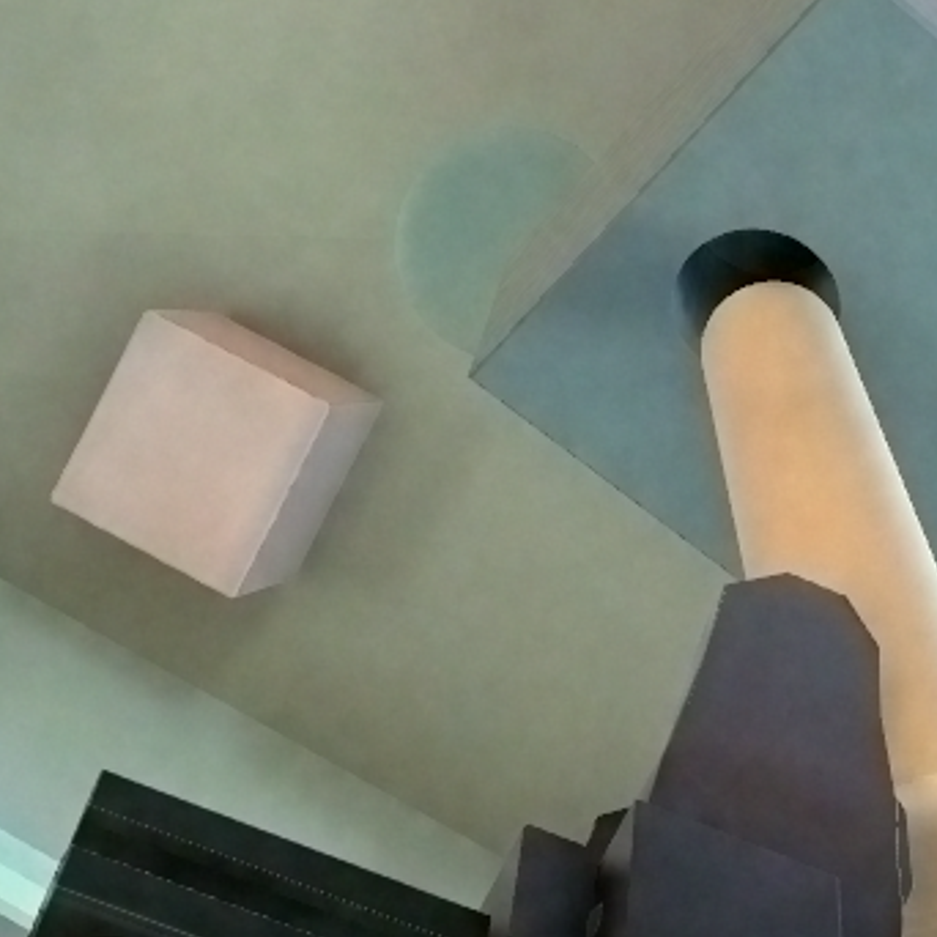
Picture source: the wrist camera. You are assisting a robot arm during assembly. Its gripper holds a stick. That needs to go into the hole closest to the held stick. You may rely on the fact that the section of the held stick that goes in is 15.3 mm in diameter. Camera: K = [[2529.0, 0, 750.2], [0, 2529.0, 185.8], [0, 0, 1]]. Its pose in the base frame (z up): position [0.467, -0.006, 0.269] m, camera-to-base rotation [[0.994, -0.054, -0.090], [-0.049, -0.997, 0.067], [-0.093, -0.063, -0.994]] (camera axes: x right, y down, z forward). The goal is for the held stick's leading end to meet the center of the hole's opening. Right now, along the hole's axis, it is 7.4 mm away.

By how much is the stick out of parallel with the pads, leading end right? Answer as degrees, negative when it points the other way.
-1

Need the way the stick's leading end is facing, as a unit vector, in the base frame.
[-0.16, 0.29, -0.94]

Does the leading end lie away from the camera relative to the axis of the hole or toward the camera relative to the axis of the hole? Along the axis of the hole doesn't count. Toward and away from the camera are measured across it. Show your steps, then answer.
Leading end at (771, 348), hole at (756, 305)
Gap along the axis ≈ 7.4 mm
Pushed straight in, it lands at (774, 316)
Its miss has a component of 9.0 px away from the camera
Scale that way ≈ 8.24 px/mm
Offset = 9.0 / 8.24 = 1.1 mm
Final answer: Away

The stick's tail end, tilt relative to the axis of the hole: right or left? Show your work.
Leading end at (771, 348)
50 mm back along its center line: (825, 514)
If it were straight, that would be at (741, 612)
The difference has a component of 70.8 px right
At about 11.47 px/mm, that's 70.8 / 11.47 = 6.2 mm
Its tail end leans asin(6.2 / 50) = 7° that way, so its leading end points left
Final answer: Right

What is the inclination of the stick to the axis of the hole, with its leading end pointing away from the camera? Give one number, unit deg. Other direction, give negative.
+12

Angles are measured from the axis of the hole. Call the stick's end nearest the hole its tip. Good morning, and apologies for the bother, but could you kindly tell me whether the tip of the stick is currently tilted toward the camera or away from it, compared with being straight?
Away

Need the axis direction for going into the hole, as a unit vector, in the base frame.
[0.00, 0.46, -0.89]

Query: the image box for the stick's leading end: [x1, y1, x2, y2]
[700, 279, 841, 416]

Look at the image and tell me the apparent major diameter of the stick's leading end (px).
142 px

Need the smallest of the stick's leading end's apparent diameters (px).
135 px

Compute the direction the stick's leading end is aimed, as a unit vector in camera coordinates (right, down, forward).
[-0.09, -0.22, 0.97]
